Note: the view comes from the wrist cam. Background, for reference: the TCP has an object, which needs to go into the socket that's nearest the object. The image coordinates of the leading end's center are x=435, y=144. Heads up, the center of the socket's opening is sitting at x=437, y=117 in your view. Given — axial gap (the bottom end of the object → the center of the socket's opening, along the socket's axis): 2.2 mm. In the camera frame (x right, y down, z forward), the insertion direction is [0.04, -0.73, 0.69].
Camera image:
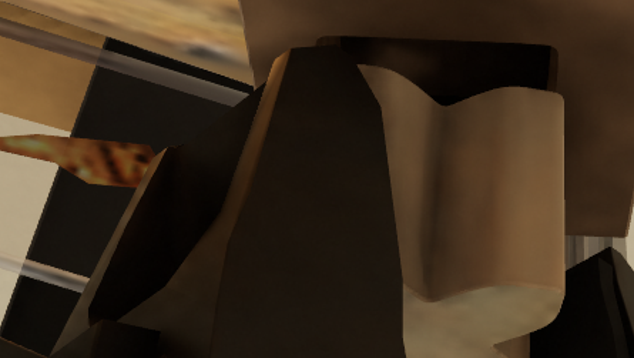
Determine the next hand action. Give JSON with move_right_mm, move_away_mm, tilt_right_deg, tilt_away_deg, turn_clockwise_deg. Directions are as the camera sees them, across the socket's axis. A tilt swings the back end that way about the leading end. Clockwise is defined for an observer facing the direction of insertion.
{"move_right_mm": 0.0, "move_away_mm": -2.1, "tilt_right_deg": 0, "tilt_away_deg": -1, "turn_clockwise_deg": -8}
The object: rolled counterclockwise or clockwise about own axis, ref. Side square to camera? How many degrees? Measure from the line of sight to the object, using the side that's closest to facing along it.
5° clockwise
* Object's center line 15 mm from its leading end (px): x=425, y=257
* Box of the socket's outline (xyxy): [313, 34, 560, 190]
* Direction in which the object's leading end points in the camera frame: [0.04, -0.74, 0.67]
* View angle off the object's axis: 52°
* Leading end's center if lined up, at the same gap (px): x=436, y=132
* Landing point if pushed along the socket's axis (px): x=436, y=130
